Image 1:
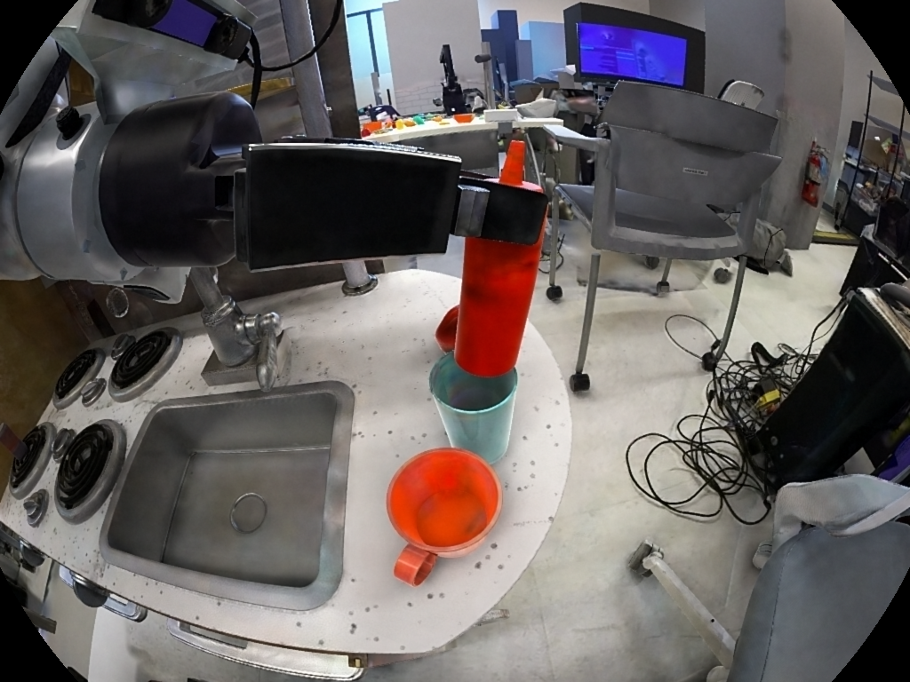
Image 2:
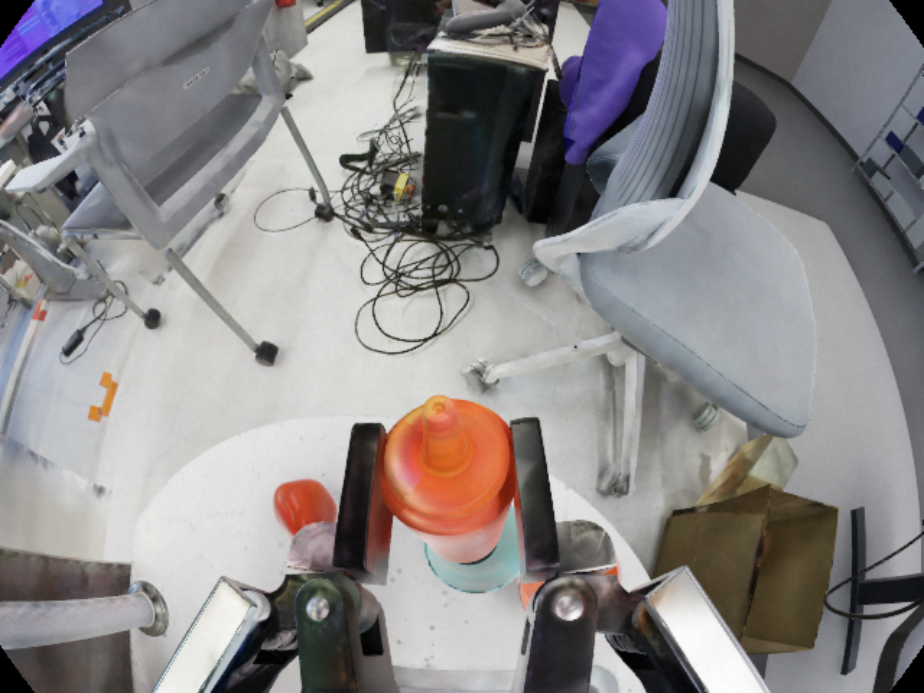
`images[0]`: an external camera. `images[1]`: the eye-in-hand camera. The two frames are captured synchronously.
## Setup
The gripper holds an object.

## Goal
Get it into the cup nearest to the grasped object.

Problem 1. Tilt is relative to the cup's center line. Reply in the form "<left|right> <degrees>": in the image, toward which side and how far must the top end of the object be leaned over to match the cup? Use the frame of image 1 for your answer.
left 6
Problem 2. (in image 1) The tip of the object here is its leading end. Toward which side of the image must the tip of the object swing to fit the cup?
Right
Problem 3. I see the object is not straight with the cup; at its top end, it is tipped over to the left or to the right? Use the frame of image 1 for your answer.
It is tipped to the right.
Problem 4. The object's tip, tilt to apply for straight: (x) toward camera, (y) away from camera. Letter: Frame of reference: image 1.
y
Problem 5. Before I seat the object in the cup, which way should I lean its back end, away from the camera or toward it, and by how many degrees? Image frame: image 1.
Toward the camera, by 5 degrees.
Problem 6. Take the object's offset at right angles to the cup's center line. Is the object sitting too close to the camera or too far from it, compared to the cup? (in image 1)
Too far
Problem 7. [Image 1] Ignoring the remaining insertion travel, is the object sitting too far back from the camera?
Yes.
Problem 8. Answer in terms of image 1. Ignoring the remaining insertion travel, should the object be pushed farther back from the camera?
No.
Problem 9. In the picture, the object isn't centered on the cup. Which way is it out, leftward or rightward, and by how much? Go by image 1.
Rightward, 7 mm
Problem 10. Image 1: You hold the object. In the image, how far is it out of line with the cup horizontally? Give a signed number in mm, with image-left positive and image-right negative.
-7 mm
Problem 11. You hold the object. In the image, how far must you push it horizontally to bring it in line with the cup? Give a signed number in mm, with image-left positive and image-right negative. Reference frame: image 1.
+7 mm
